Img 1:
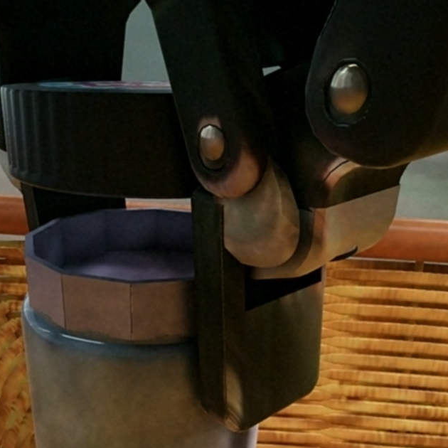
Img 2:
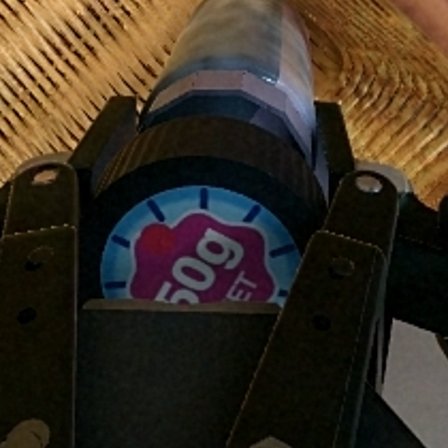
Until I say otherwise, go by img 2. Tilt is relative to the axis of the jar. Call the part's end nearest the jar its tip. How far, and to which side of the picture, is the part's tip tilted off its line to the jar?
2° to the left

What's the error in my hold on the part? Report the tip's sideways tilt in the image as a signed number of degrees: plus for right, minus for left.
-2°

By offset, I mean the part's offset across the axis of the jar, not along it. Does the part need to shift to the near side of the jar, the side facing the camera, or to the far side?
near
